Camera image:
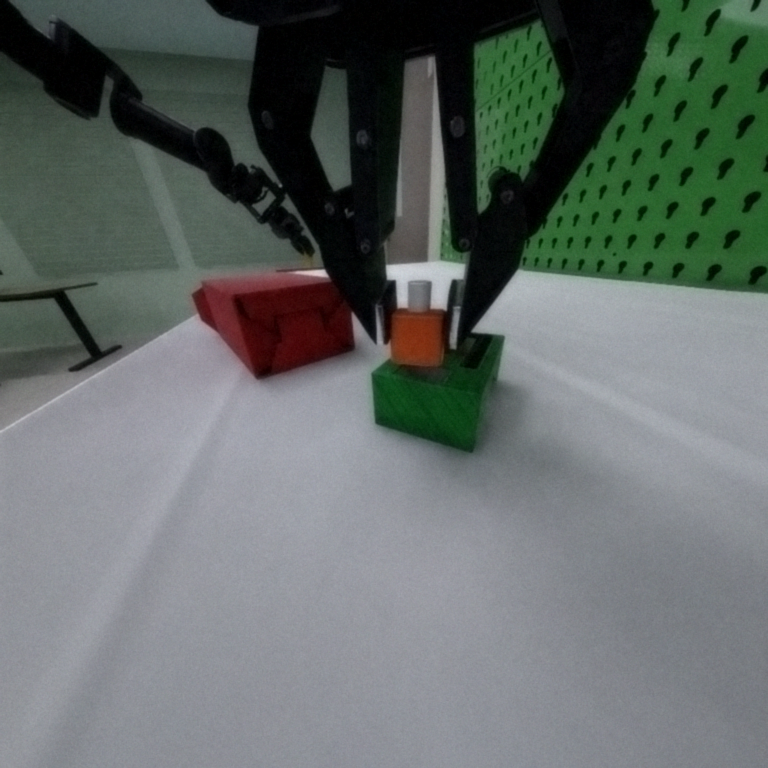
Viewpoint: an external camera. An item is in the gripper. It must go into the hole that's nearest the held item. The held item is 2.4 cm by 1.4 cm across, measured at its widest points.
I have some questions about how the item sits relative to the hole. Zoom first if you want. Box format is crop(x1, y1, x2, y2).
crop(330, 240, 520, 430)
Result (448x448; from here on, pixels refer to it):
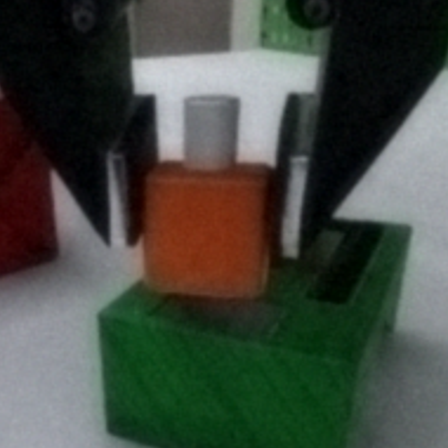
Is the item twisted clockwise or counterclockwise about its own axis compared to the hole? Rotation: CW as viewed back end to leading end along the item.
counterclockwise
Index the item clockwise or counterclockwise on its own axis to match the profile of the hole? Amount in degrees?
14° clockwise
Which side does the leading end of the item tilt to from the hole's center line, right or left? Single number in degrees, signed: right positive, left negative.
-1
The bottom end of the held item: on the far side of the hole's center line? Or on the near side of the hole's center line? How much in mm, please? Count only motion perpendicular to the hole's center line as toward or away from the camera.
6.7 mm to the near side
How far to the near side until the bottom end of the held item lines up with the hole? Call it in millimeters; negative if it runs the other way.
-6.7
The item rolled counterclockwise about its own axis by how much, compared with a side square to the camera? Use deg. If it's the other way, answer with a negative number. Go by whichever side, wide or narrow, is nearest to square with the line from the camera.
-8
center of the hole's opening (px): (220, 309)
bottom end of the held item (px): (205, 285)
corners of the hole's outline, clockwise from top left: (149, 314), (180, 286), (289, 304), (267, 337)
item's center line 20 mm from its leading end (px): (208, 187)
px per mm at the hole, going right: 4.6
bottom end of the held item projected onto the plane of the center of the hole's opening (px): (204, 323)
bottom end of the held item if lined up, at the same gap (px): (221, 272)
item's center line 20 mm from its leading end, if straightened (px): (207, 188)
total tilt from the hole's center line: 1°
